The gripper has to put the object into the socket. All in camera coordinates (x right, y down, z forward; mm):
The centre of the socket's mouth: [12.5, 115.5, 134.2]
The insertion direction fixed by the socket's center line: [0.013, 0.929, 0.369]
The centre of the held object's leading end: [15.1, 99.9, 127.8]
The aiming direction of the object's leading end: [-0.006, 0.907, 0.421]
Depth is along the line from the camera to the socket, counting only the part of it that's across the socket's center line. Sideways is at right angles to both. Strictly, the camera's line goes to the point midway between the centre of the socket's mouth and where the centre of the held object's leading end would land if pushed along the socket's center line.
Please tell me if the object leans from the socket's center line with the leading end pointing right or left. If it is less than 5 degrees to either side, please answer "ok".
ok
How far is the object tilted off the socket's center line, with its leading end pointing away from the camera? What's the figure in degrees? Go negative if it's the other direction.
3
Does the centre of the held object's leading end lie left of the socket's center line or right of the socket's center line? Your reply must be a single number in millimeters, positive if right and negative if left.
2.8
